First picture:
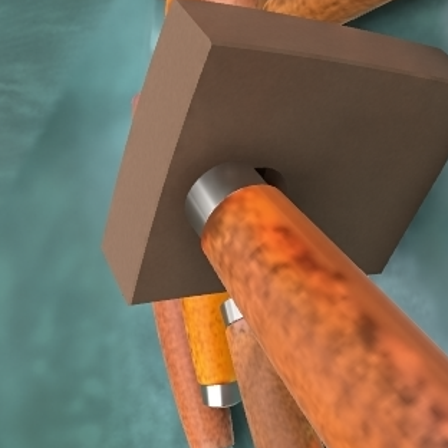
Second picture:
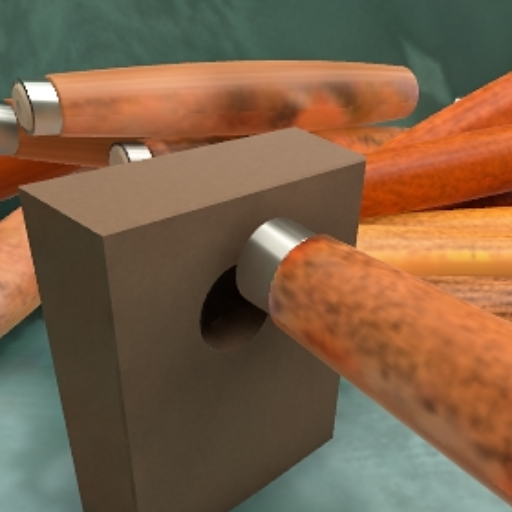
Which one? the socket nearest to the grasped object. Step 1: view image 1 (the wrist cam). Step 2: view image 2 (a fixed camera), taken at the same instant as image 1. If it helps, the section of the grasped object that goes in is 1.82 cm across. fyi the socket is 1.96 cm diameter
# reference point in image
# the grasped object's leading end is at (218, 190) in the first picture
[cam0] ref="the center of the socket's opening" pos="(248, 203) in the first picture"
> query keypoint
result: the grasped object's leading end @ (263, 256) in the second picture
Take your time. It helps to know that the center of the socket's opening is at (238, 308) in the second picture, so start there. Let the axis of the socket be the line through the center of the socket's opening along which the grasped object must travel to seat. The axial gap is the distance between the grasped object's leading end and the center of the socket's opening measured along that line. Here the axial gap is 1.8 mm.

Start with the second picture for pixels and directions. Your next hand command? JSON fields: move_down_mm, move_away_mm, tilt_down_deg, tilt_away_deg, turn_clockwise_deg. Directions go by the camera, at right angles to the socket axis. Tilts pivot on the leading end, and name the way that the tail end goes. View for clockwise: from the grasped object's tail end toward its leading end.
{"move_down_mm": 11.3, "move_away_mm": 2.5, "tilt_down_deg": -3, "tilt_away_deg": -2, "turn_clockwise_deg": 0}
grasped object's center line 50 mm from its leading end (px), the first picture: (353, 361)
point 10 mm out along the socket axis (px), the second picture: (273, 329)
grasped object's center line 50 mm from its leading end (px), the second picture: (472, 386)
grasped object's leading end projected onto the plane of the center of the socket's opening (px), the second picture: (257, 253)
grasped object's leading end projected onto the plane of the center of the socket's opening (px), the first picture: (215, 186)
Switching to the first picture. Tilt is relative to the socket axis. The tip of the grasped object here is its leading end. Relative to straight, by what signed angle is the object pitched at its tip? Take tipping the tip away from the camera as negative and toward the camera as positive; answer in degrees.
+3°
